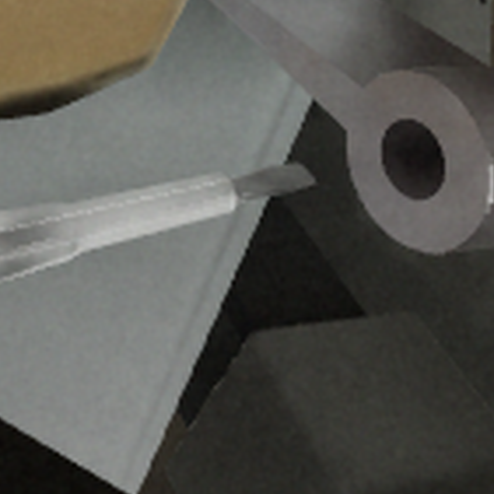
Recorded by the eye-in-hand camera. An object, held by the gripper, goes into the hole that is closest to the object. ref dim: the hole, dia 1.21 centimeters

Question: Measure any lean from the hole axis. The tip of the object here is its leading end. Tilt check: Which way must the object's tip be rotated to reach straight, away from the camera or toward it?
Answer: The tip must be rotated 2° toward the camera.
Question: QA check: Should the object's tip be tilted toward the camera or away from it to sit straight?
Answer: The tip should be tilted 2° toward the camera.
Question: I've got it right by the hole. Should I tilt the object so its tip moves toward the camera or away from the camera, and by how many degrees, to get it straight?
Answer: Tip toward the camera, 2°
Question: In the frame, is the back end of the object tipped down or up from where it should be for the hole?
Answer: down
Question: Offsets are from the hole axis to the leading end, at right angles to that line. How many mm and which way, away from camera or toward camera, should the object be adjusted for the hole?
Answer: 8.8 mm toward the camera.
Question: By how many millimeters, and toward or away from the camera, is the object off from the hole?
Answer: 8.8 mm away from the camera.
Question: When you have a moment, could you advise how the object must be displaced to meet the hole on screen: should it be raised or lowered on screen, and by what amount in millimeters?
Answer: Raised, 0.8 mm
